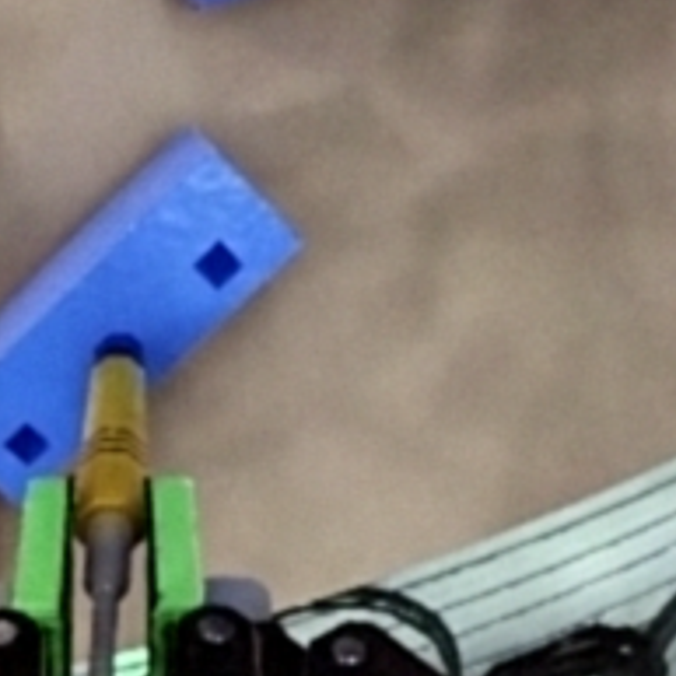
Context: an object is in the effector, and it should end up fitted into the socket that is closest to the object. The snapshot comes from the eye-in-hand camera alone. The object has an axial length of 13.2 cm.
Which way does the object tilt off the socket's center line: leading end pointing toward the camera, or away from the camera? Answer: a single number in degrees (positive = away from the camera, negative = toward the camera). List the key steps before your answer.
If it were straight, the object would be seen about 22° from end-on
It's seen about 23° from end-on
Its back end leans 23 - 22 = 1° away from the camera, so its leading end points toward the camera
So: -1
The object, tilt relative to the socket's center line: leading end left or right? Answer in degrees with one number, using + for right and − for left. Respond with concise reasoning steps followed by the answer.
Leading end at [119, 367]
50 mm back along its center line: [113, 462]
If it were straight, that would be at [129, 457]
The difference has a component of 16.4 px left
At about 4.87 px/mm, that's 16.4 / 4.87 = 3.4 mm
Its back end leans asin(3.4 / 50) = 4° that way, so its leading end points right
So: +4
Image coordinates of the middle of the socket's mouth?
[119, 358]
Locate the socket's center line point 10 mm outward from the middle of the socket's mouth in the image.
[121, 373]
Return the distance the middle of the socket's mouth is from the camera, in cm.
22.8 cm
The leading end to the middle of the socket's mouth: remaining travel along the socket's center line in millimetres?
Unclear from this far: roughly 0 to 14 mm. A closer look would settle it.
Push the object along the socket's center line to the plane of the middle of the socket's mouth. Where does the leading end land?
[118, 359]
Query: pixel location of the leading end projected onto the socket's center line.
[120, 366]
